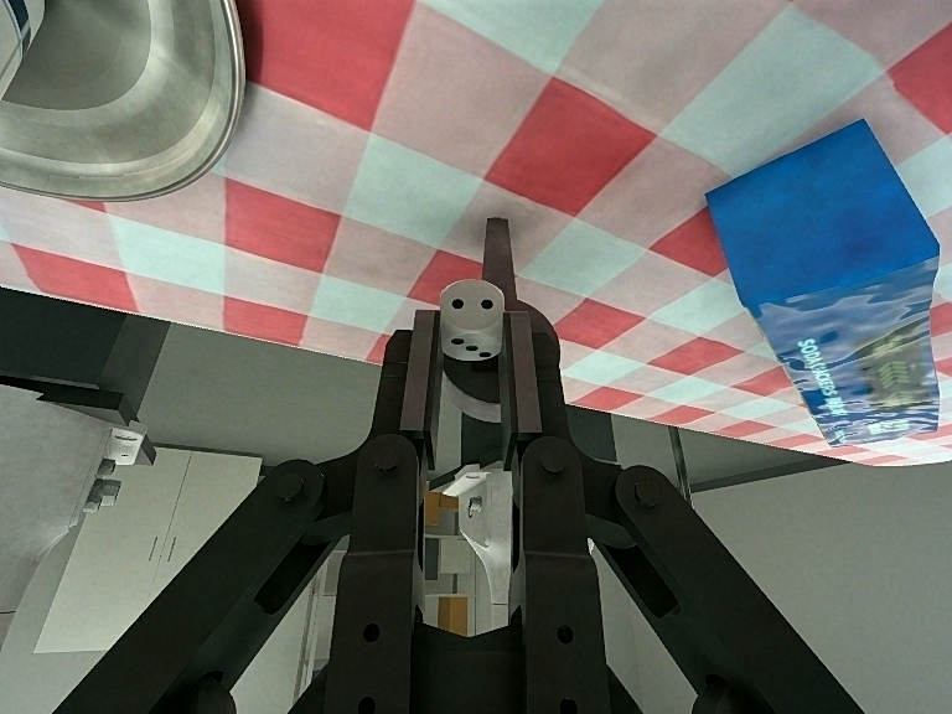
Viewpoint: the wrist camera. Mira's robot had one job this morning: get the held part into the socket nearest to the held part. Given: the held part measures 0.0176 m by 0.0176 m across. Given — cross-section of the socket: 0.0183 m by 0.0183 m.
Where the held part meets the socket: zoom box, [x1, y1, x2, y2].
[400, 250, 590, 440]
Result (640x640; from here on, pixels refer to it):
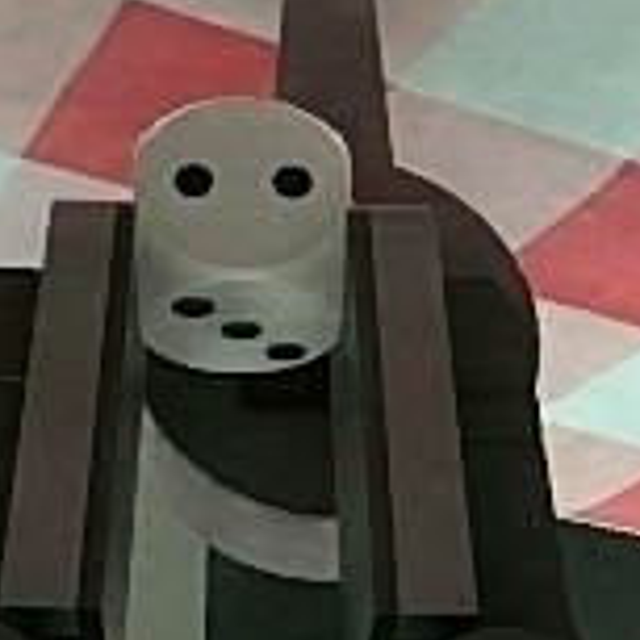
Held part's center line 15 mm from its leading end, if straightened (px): [242, 198]
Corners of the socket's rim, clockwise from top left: [241, 242], [423, 247], [431, 413], [237, 408]
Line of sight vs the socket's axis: 29°
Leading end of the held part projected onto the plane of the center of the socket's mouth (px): [236, 343]
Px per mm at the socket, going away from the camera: 9.0
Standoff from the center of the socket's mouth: 0.011 m

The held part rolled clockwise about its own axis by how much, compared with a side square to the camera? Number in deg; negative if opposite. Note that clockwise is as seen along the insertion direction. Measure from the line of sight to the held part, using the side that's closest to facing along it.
-2
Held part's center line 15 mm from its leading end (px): [242, 199]

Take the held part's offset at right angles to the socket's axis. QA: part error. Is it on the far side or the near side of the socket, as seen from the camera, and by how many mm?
Near side, 3 mm

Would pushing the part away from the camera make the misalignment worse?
No
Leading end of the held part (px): [238, 289]
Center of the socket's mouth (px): [333, 325]

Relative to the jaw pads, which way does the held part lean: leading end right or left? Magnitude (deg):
0°
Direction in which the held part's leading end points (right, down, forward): [-0.03, 0.45, 0.89]
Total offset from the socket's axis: 0.010 m
